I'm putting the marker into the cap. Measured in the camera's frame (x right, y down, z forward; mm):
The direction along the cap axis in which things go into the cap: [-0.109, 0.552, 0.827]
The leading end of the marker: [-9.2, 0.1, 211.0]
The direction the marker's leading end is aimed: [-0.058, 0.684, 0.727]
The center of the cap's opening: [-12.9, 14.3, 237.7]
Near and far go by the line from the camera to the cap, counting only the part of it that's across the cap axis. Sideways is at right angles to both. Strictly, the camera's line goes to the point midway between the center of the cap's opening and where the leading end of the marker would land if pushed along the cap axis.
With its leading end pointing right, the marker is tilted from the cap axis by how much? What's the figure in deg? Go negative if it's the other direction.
4

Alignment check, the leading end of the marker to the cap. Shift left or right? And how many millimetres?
Left, 1 mm

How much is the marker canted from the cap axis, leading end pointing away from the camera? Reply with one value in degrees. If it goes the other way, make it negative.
-9
